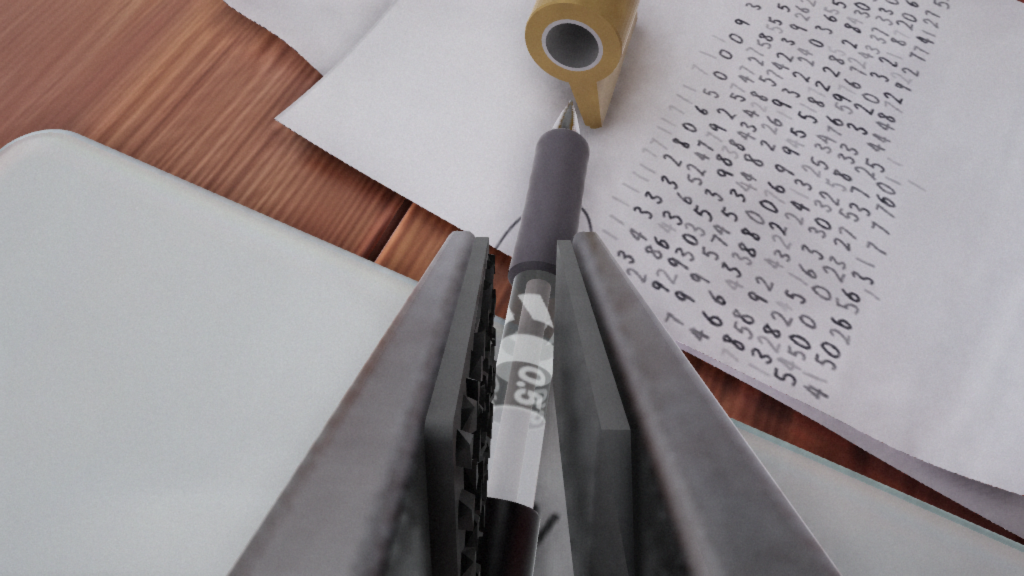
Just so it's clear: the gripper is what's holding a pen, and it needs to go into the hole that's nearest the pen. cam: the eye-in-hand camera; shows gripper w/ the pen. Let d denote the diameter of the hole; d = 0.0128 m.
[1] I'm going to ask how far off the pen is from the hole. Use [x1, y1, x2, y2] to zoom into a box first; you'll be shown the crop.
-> [410, 30, 690, 310]
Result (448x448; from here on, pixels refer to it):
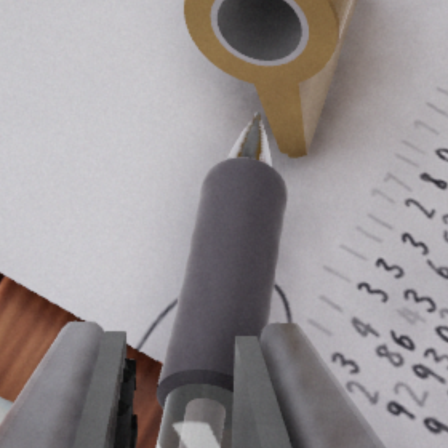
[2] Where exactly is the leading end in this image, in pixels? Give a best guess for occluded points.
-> (257, 113)
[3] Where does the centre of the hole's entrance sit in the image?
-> (259, 26)
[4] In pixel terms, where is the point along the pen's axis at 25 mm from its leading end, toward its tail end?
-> (236, 233)
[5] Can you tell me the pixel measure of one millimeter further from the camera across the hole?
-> 5.3
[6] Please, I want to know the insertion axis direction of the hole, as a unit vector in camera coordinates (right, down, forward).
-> [0.31, -0.88, 0.36]
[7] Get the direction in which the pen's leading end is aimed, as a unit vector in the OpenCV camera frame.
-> [0.17, -0.82, 0.55]
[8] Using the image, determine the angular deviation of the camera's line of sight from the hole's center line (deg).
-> 45
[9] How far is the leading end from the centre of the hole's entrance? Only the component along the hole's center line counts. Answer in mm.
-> 9.6 mm
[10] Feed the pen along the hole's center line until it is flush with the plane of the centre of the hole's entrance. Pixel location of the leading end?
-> (275, 65)
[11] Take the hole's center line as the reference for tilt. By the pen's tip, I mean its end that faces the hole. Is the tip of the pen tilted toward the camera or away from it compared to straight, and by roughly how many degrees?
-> Away from the camera, 12°
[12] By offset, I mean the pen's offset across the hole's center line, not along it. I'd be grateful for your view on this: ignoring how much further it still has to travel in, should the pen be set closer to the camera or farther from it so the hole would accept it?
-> closer
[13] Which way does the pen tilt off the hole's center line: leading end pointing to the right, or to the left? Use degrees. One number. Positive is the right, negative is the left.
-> -6
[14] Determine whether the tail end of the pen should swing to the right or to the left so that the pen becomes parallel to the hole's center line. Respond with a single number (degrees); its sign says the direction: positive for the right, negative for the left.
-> -6
